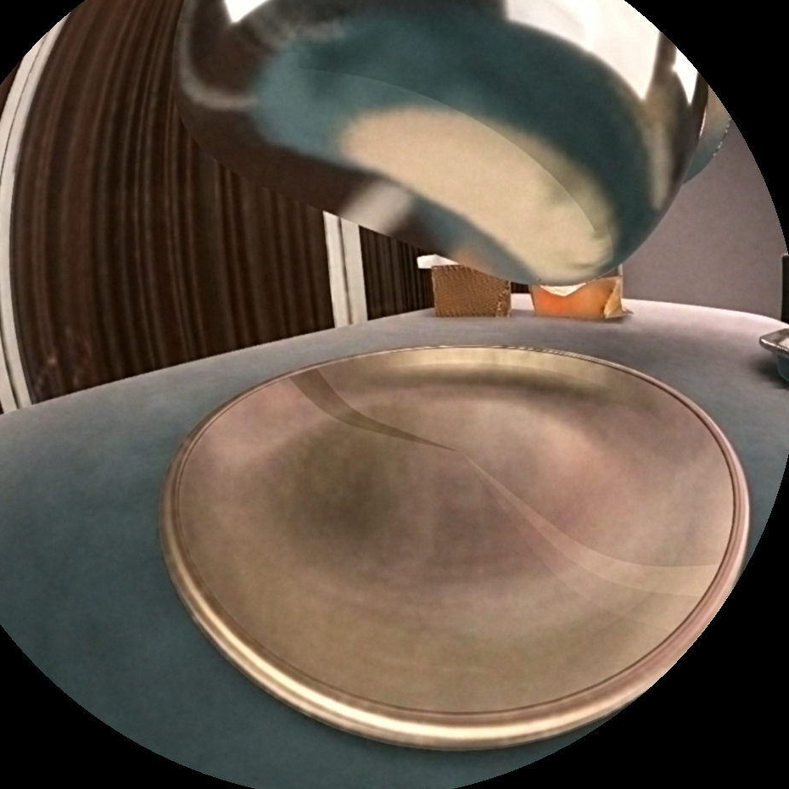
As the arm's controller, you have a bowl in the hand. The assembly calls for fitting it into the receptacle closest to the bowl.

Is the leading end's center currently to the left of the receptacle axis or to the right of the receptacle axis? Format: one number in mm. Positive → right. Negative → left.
-17.1
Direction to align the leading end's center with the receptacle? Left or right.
Right
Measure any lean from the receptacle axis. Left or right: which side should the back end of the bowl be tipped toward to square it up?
Left
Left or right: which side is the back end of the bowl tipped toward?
Right
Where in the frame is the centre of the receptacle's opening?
(463, 403)
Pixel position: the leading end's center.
(379, 218)
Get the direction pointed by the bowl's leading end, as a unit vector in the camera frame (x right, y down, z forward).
[-0.36, 0.88, 0.31]
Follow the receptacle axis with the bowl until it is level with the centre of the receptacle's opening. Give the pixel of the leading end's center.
(393, 407)
